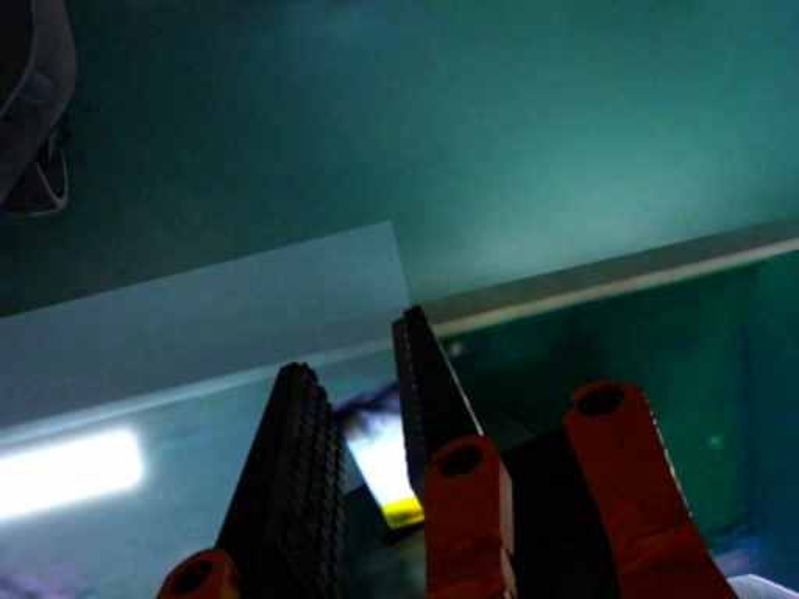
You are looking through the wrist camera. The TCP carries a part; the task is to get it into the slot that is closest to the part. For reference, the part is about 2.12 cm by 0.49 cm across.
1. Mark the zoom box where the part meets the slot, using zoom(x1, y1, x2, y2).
zoom(320, 369, 550, 599)
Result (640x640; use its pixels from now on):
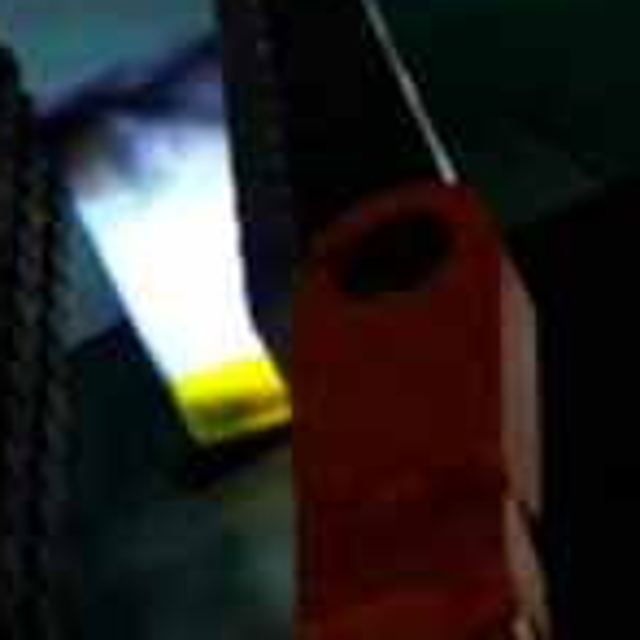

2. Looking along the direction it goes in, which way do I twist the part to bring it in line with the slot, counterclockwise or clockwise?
Twist it 30° counterclockwise.

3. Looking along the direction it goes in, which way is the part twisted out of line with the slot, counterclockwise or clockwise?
It's twisted 30° clockwise out of line.

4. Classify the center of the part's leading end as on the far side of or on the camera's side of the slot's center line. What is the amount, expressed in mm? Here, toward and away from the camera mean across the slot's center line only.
Camera's side, 2.0 mm

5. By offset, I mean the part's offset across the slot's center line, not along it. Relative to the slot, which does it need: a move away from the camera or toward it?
away

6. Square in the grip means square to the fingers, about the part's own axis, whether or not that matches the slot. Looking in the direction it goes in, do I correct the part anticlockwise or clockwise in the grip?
anticlockwise

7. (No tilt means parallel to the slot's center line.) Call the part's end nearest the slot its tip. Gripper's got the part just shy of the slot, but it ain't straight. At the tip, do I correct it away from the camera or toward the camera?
Away

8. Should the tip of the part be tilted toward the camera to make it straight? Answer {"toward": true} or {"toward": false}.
{"toward": false}

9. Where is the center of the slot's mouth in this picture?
[287, 421]

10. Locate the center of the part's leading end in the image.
[314, 408]

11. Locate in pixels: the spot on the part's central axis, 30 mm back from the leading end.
[156, 91]

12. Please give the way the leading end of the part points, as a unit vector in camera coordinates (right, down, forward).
[0.43, 0.89, 0.18]

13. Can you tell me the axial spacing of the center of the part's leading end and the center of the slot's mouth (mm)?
1.2 mm

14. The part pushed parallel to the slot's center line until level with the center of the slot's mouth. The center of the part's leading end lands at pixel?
[319, 419]

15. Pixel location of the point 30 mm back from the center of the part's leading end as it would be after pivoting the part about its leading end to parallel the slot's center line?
[167, 95]

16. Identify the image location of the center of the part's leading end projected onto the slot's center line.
[282, 410]

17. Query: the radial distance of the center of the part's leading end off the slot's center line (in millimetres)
3.2 mm
